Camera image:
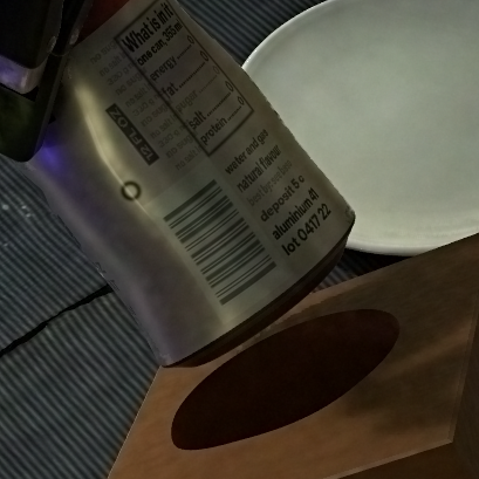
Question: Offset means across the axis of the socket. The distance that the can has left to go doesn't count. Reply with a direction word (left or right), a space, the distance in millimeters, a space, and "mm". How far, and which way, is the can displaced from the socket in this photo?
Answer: right 5.6 mm
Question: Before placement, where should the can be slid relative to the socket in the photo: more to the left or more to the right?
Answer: It should be slid more to the left.
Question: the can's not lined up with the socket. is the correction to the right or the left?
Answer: to the left
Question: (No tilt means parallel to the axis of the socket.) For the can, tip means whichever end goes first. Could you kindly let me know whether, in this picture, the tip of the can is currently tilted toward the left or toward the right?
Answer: The tip is tilted toward the right.
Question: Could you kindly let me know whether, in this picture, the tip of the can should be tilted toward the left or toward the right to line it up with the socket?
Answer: The tip should be tilted toward the left.
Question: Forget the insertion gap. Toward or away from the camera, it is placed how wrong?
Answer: Too far away from the camera
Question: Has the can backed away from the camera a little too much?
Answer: Yes
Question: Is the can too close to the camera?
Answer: No.
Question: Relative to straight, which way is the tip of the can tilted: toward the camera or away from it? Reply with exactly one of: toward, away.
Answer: toward
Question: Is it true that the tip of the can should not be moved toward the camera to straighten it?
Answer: Yes
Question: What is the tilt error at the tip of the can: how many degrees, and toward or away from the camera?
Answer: 6° toward the camera
